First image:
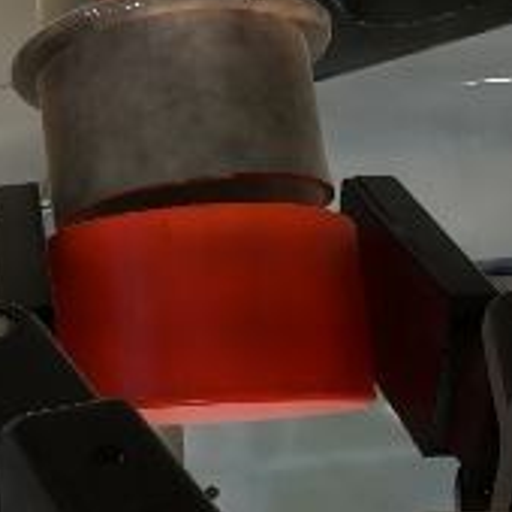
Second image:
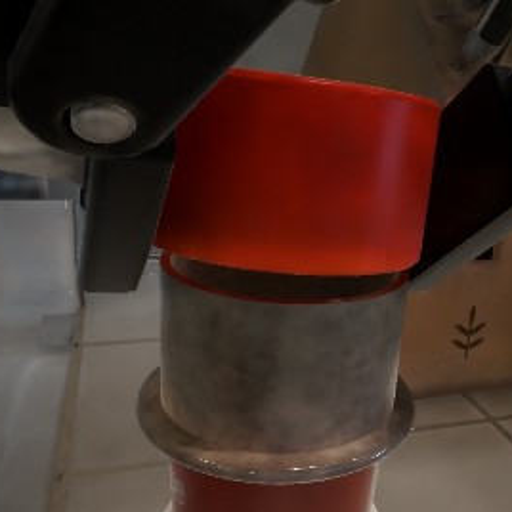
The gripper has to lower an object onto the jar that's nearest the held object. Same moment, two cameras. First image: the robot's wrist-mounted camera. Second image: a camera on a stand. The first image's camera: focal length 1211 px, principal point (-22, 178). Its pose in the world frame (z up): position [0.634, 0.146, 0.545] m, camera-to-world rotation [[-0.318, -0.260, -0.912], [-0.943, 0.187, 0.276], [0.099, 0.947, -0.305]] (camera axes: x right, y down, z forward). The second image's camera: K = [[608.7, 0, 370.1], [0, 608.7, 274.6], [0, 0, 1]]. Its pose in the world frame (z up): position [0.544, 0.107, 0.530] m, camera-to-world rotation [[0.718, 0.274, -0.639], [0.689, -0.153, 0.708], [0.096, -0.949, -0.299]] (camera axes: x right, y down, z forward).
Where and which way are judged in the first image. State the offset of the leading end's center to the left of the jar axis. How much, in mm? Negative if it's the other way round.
+0.6
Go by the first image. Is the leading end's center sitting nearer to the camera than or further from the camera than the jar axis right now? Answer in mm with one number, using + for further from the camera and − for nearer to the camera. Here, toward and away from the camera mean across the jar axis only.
+2.3
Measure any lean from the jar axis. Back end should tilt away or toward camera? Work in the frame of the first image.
toward
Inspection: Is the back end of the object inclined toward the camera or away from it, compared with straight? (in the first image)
The back end is inclined 2° away from the camera.
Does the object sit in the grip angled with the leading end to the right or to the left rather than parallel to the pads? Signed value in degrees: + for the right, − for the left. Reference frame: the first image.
-1
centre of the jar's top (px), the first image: (193, 217)
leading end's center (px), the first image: (192, 239)
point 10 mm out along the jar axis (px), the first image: (205, 289)
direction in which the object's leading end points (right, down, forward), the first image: [-0.04, -0.97, 0.26]
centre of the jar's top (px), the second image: (288, 260)
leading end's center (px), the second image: (284, 241)
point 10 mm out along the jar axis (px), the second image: (291, 196)
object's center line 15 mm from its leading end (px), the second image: (293, 144)
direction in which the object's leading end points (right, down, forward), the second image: [-0.12, 0.97, 0.23]
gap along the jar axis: 2.4 mm
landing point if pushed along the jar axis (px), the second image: (283, 256)
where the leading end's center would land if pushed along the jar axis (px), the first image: (190, 222)
